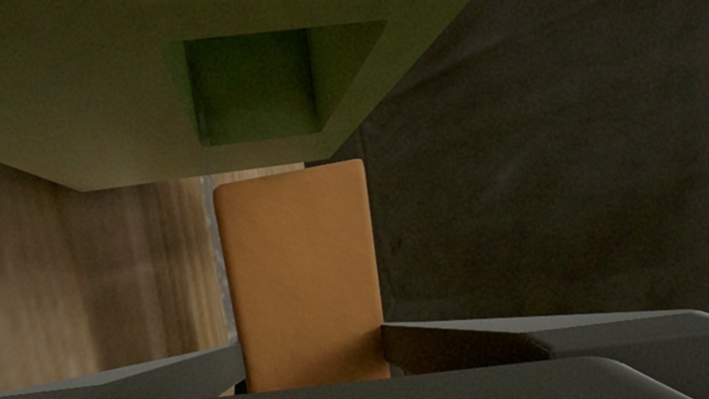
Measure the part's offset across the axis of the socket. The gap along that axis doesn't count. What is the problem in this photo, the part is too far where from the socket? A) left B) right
B

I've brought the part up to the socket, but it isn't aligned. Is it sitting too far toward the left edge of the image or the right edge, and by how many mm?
The right edge, 3 mm

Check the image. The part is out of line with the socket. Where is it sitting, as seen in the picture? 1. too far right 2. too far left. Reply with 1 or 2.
1

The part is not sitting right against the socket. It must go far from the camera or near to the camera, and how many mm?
Near to the camera, by 16 mm.

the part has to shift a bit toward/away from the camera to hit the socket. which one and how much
toward, 16 mm

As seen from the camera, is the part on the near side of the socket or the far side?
far
